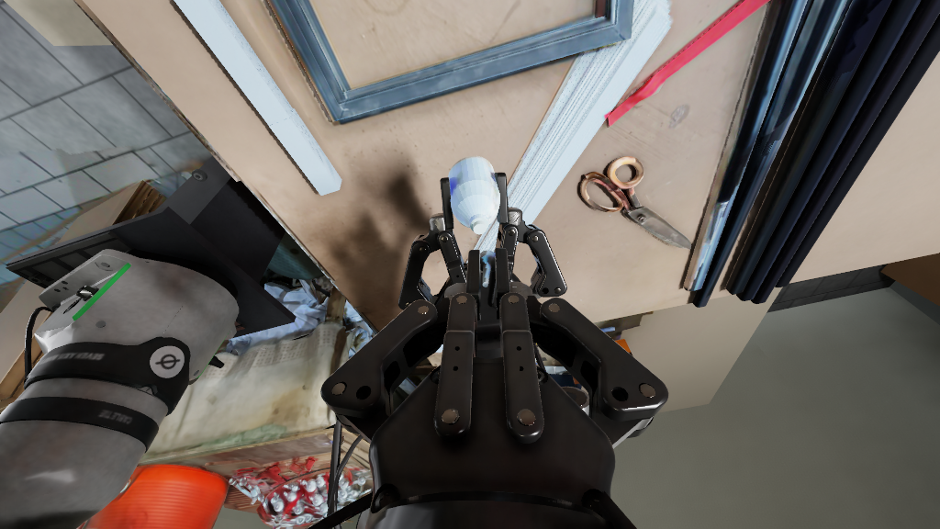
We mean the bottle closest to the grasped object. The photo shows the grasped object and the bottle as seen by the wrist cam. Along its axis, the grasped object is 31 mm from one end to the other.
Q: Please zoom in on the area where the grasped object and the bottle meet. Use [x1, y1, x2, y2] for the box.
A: [420, 200, 550, 330]
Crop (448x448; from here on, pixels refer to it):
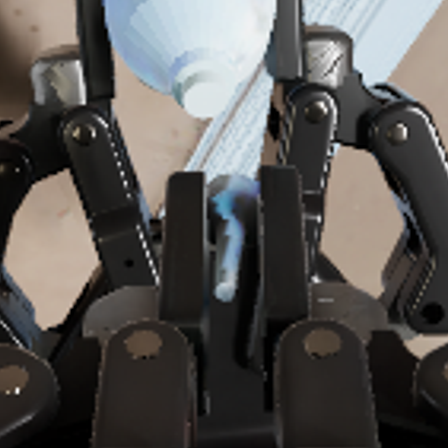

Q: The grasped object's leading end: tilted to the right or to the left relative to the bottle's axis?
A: Right

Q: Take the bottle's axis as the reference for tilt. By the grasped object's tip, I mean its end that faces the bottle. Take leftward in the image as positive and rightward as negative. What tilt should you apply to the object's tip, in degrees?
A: 6°

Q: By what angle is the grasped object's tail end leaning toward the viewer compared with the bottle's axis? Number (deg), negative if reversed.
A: +22

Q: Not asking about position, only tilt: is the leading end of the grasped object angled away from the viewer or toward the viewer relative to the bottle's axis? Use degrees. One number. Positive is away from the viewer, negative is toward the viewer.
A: +22

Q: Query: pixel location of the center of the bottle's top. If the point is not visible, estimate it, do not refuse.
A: x=206, y=100

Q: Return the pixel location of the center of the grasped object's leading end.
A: x=232, y=207

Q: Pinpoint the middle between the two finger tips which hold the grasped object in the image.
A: x=233, y=212

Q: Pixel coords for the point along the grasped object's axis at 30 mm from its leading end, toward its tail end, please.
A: x=223, y=284

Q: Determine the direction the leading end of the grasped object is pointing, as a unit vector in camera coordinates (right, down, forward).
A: [0.10, -0.40, 0.91]

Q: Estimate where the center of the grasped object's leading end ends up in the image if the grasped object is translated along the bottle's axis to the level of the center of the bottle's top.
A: x=214, y=98

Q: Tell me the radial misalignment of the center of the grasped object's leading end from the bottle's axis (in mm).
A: 2 mm
